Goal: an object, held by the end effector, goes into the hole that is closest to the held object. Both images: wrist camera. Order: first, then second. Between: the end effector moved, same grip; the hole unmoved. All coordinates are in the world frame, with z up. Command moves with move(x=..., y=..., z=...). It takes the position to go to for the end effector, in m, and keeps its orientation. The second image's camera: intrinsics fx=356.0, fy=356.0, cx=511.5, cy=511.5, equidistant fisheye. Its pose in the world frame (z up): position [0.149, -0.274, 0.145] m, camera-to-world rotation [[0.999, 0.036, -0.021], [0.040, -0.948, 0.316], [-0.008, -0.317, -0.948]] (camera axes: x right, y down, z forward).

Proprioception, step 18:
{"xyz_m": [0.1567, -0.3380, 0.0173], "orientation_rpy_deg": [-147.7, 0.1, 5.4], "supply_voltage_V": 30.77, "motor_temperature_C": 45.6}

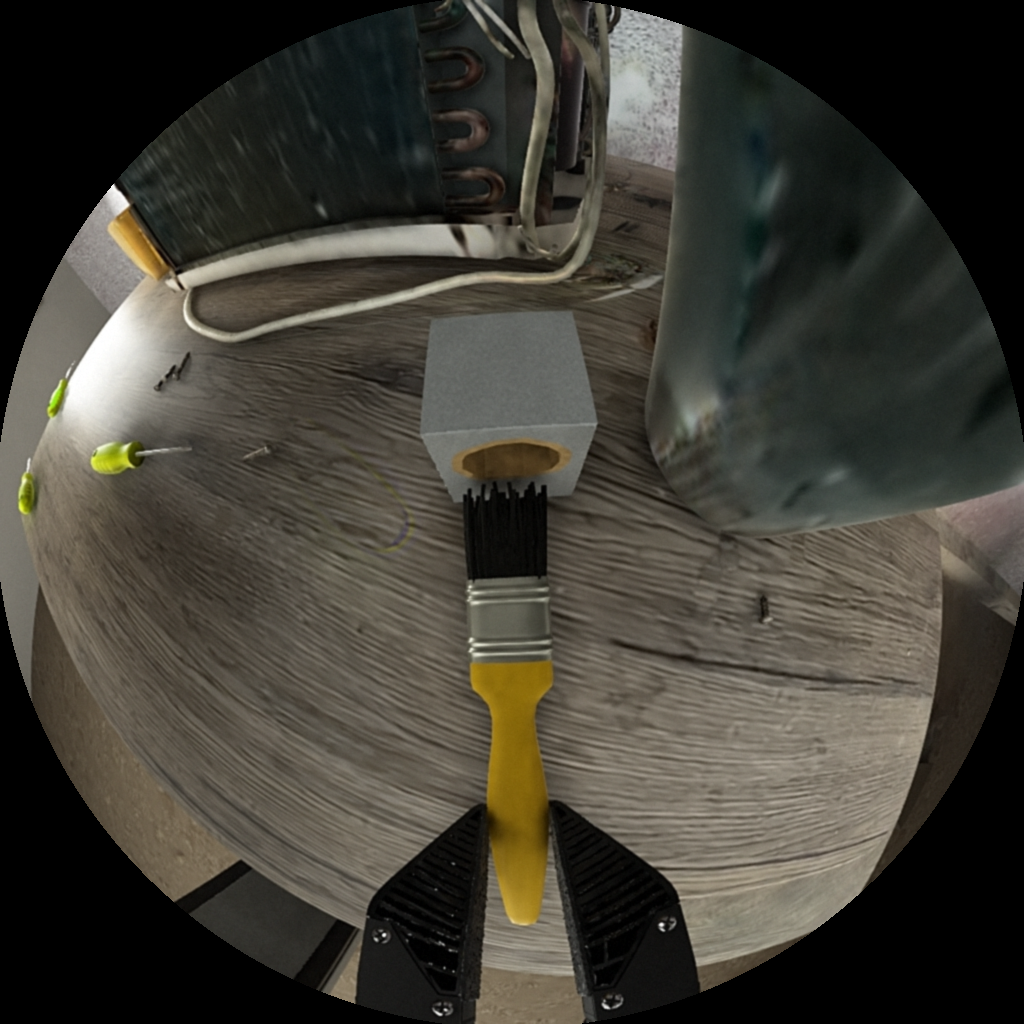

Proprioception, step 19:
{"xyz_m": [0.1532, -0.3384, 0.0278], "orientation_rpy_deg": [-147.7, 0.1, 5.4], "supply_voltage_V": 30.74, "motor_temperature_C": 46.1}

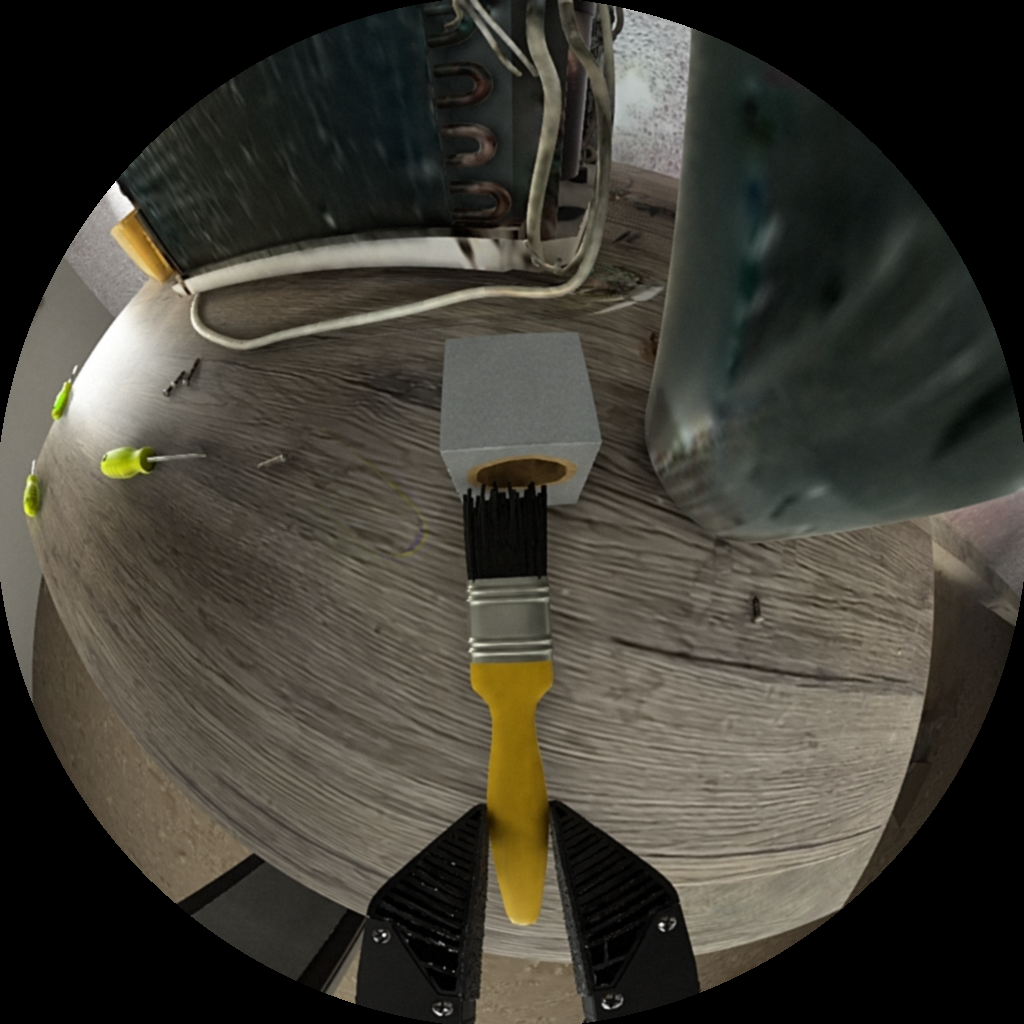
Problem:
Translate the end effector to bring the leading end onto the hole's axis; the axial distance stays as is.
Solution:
move(x=0.1594, y=-0.3378, z=0.0302)
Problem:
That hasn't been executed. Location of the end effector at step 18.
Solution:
[0.1567, -0.3380, 0.0173]
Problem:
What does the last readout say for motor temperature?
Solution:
46.1 C
